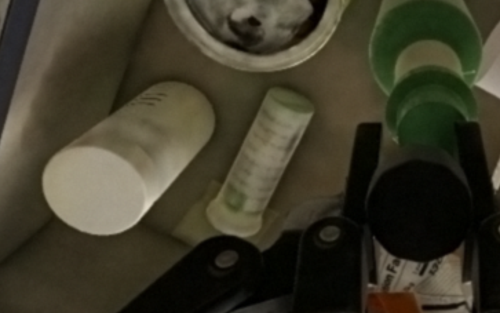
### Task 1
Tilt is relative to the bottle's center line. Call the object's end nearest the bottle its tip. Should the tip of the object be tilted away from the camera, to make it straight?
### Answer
No
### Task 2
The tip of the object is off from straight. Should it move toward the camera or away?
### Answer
toward
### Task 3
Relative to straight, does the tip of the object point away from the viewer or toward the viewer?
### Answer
away
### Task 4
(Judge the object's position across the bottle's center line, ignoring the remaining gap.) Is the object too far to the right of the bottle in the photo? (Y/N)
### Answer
N
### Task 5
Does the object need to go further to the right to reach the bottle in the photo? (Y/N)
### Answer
Y
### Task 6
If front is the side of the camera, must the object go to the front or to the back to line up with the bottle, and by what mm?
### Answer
To the front, 2.8 mm.
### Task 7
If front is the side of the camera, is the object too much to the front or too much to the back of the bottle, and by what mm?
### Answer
Too much to the back, 2.8 mm.
